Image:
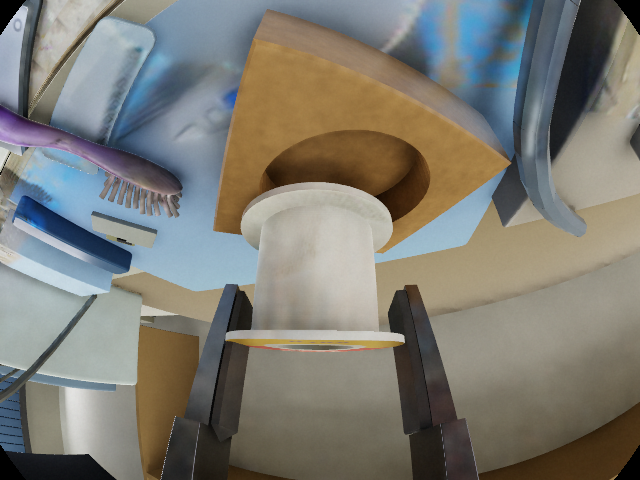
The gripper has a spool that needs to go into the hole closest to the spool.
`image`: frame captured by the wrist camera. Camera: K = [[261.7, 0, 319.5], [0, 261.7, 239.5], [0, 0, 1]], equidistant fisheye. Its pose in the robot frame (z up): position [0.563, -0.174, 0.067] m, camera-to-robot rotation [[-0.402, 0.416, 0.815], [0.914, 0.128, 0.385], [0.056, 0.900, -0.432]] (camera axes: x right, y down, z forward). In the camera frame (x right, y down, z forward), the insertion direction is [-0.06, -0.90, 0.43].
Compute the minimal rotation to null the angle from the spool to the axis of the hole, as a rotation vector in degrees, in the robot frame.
[-4, 0, 0]
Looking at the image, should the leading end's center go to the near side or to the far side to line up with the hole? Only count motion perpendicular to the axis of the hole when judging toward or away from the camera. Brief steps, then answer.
Leading end at (316, 230), hole at (346, 195)
Gap along the axis ≈ 3.3 mm
Pushed straight in, it lands at (316, 221)
Its miss has a component of 23.2 px to the far side
Scale that way ≈ 1.68 px/mm
Offset = 23.2 / 1.68 = 13.8 mm
Final answer: near side
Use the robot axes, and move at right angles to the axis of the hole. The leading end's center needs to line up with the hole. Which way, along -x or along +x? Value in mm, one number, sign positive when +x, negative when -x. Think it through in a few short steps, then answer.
Move right ≈ 10.1 mm, along [-0.48, 0.88, 0.00]
Move to the far side ≈ -13.8 mm, along [0.88, 0.48, 0.00]
x: 10.1 × -0.48 + -13.8 × 0.88 = -17.0 mm
Final answer: -17.0
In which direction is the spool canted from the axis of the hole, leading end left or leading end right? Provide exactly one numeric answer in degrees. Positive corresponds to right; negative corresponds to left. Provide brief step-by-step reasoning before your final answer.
Leading end at (316, 230)
30 mm back along its center line: (315, 320)
If it were straight, that would be at (321, 321)
The difference has a component of 6.3 px left
At about 3.42 px/mm, that's 6.3 / 3.42 = 1.8 mm
Its back end leans asin(1.8 / 30) = 3° that way, so its leading end points right
Final answer: 3
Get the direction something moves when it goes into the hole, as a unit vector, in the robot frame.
[0.00, 0.00, -1.00]
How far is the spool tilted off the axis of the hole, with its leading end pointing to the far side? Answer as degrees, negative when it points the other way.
2
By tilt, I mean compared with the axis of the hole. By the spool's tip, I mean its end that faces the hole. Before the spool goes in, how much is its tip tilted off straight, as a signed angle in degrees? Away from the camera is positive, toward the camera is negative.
+2°
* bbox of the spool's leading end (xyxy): [241, 182, 391, 259]
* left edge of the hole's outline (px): (261, 204)
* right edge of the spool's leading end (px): (391, 228)
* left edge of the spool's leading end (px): (245, 232)
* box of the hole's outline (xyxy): [258, 129, 430, 234]
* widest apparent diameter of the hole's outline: 172 px
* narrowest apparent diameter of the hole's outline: 103 px
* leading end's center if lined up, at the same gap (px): (347, 205)
